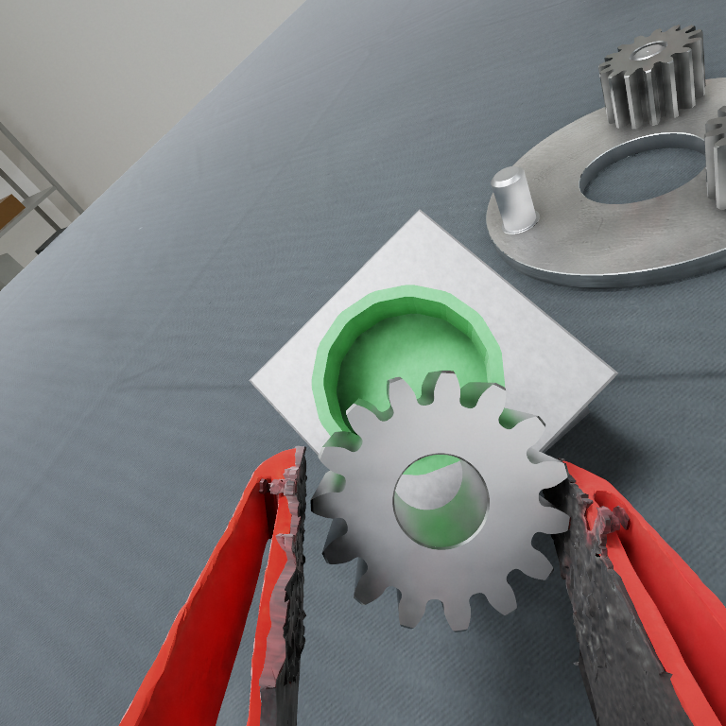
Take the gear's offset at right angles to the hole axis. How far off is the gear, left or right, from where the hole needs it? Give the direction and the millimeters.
6.3 mm right

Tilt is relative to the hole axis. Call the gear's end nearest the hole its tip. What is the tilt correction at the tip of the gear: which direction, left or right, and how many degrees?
Right, 9°

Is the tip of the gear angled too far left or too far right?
Too far left

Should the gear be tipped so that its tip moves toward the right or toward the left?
Its tip should move toward the right.

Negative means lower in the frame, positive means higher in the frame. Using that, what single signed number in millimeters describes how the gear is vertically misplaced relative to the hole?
-25.0 mm

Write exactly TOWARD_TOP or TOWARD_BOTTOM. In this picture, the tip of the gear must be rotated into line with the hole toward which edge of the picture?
TOWARD_BOTTOM

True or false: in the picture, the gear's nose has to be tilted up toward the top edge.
False

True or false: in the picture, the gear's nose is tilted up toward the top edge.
True
